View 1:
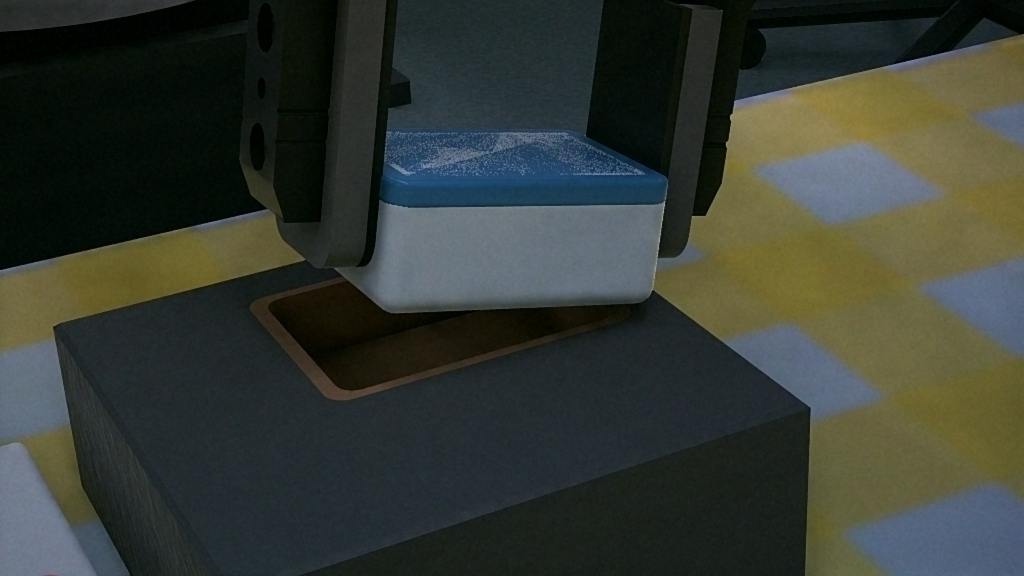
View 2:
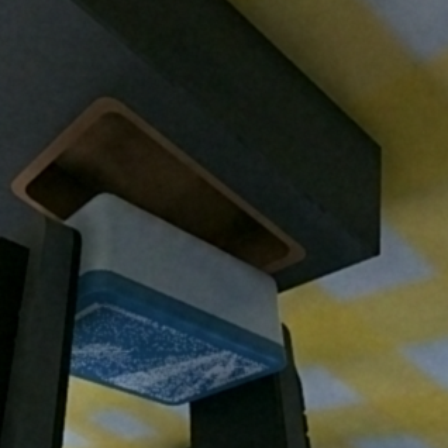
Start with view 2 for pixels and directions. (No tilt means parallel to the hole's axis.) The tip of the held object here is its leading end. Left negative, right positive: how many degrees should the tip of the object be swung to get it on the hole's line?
14°
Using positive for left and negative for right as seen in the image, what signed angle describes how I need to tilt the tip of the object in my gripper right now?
-14°
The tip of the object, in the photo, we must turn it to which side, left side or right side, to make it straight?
right
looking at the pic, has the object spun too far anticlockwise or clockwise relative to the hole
clockwise
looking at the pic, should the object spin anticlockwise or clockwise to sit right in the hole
anticlockwise
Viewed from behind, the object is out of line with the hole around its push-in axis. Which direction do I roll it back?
Counterclockwise
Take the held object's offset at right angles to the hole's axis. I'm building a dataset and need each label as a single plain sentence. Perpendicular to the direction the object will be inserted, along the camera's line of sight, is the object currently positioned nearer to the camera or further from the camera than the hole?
It is positioned further from the camera.
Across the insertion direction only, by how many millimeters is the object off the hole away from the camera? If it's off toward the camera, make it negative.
+6.9 mm
